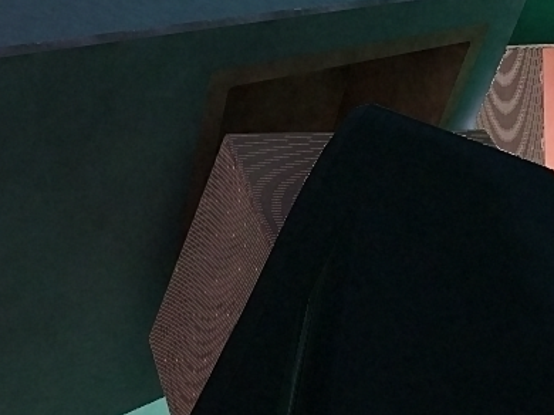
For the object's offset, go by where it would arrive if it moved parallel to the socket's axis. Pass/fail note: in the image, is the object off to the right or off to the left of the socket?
Off to the left
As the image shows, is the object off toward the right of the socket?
No
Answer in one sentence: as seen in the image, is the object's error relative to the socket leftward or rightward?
Its error is leftward.
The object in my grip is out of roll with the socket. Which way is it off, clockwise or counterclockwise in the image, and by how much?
Clockwise, by 4°.
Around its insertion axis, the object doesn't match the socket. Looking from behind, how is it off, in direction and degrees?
Clockwise by 4°
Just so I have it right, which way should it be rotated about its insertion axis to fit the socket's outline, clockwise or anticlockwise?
Anticlockwise
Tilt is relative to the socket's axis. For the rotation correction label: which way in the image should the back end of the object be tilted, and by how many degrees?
Right, 12°
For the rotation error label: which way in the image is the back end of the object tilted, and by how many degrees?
Left, 12°
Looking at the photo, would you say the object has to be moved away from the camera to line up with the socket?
Yes
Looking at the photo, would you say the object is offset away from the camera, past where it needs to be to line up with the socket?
No
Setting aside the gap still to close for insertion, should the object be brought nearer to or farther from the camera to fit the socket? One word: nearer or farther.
farther
